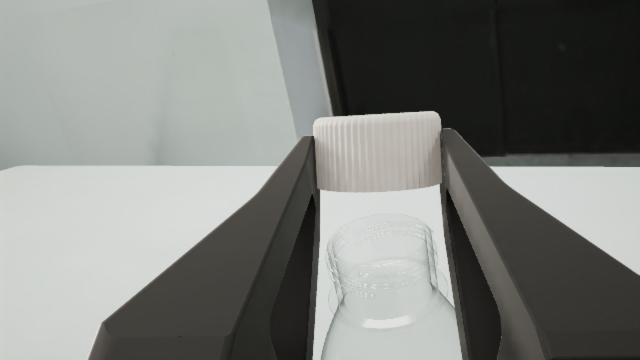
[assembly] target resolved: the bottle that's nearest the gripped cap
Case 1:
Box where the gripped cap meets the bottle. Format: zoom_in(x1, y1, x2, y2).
zoom_in(230, 20, 500, 290)
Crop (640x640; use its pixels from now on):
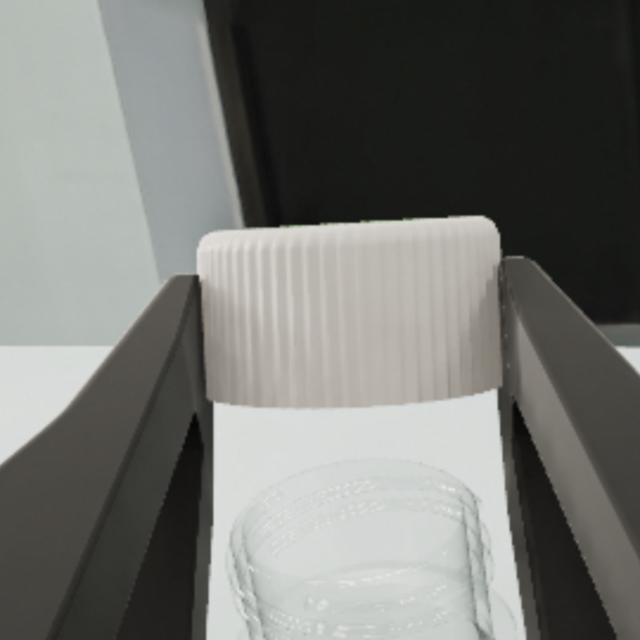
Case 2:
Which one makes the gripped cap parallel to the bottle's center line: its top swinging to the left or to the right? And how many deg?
Left, 7°
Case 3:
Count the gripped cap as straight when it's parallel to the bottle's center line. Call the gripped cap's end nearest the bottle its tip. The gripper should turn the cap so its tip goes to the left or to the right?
So the tip goes to the right.
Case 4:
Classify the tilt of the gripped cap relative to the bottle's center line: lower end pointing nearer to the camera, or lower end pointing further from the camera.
Nearer
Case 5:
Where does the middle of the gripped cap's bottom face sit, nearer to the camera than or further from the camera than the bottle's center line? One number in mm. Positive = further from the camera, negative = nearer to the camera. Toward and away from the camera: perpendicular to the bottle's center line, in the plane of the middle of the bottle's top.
-0.4
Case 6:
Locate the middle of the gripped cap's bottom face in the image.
[353, 386]
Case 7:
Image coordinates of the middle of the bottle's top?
[351, 516]
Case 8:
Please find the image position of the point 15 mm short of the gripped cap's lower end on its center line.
[346, 243]
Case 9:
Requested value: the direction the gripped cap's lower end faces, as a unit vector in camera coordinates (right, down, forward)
[0.06, 0.99, 0.12]
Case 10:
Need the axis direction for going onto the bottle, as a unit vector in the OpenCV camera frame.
[0.18, 0.90, 0.39]
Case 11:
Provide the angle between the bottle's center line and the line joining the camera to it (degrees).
60°
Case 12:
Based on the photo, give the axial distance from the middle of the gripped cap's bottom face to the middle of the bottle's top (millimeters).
15.6 mm
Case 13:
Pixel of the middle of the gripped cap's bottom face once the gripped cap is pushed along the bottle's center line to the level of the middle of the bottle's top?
[373, 514]
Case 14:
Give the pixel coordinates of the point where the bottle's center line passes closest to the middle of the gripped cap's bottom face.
[330, 389]
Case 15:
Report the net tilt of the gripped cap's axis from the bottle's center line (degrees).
18°
